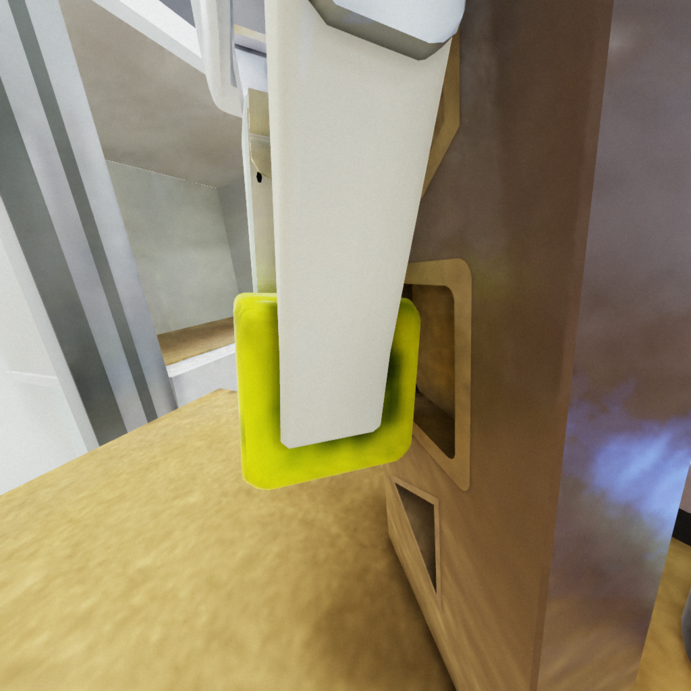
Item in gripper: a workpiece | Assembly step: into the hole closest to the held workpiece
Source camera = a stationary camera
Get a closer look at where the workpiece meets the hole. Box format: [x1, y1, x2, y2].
[130, 240, 530, 640]
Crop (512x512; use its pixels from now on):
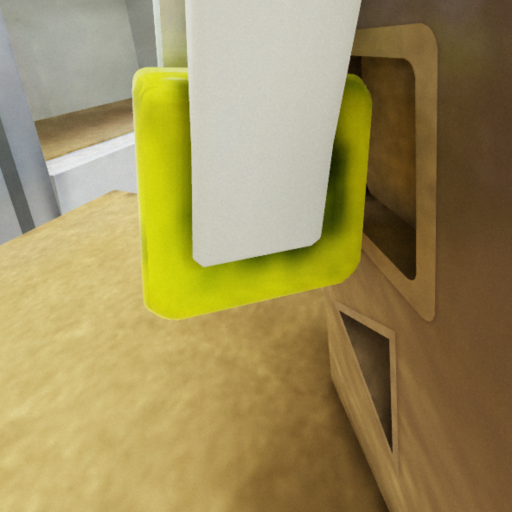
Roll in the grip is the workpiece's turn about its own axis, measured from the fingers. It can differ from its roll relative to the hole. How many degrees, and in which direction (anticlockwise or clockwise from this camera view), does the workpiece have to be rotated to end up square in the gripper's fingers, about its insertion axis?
2°, clockwise
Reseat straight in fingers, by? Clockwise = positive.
+2°
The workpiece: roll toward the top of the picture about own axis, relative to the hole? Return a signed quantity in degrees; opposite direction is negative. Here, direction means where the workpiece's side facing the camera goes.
1
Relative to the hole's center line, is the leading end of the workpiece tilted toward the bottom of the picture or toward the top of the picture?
down
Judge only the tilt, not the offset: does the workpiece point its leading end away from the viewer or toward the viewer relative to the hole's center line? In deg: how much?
away, 10°
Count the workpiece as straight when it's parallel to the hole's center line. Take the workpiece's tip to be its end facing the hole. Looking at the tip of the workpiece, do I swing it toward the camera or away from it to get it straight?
Toward
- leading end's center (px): (321, 158)
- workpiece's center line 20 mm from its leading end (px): (223, 166)
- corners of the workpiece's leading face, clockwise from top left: (290, 70), (380, 77), (364, 282), (285, 206)
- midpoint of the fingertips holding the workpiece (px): (226, 202)
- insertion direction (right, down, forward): [0.97, -0.16, 0.20]
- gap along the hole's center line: 8 mm
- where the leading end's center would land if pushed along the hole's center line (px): (359, 151)
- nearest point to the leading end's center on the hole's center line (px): (321, 157)
